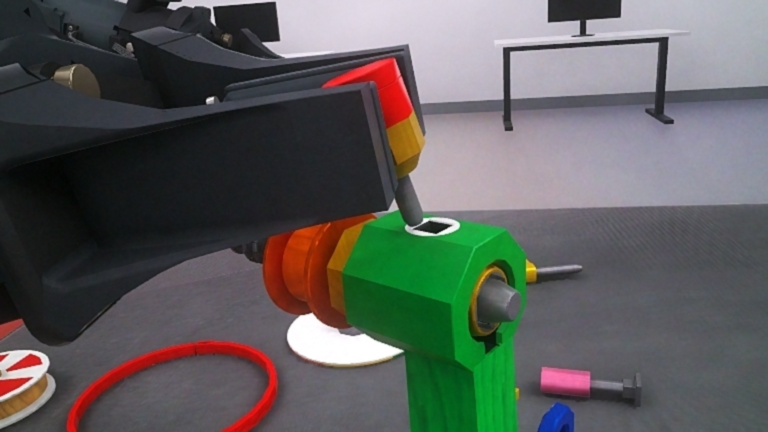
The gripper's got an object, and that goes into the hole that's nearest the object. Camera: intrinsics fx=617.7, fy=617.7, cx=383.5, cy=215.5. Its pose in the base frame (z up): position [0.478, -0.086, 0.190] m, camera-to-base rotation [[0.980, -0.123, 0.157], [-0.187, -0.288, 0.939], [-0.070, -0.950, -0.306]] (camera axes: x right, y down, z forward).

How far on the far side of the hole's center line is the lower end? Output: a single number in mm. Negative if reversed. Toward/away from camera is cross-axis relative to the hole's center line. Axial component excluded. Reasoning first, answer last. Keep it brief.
Lower end at (416, 223), hole at (432, 226)
Gap along the axis ≈ 1.6 mm
Pushed straight in, it lands at (416, 230)
Its miss has a component of 3.0 px closer to the camera
Scale that way ≈ 1.4 px/mm
Offset = 3.0 / 1.4 = 2.1 mm
Final answer: -2.1
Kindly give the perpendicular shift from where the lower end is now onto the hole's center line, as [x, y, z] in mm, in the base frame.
[4.2, 1.2, 0.0]
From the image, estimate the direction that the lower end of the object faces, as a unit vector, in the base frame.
[0.29, -0.02, -0.96]
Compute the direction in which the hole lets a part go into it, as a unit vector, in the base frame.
[0.00, 0.00, -1.00]
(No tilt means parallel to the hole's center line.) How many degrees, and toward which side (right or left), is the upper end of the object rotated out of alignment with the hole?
17° to the left
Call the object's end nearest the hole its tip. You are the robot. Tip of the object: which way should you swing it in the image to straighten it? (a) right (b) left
b
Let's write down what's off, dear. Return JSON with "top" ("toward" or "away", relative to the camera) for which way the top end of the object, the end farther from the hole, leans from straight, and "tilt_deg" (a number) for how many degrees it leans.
{"top": "toward", "tilt_deg": 3}
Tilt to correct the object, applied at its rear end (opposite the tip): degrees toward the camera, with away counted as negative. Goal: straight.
-3°
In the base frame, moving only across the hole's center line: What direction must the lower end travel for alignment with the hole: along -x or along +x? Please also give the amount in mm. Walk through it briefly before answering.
Move right ≈ 3.8 mm, along [0.97, -0.23, 0.00]
Move farther from the camera ≈ 2.2 mm, along [0.23, 0.97, 0.00]
x: 3.8 × 0.97 + 2.2 × 0.23 = 4.2 mm
Final answer: +x, 4.2 mm
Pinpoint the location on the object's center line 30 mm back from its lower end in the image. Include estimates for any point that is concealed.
(369, 103)
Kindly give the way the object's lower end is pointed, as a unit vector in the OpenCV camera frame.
[0.36, 0.88, 0.32]
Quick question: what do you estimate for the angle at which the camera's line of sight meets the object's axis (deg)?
70 degrees
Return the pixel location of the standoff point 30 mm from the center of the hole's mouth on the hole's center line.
(426, 98)
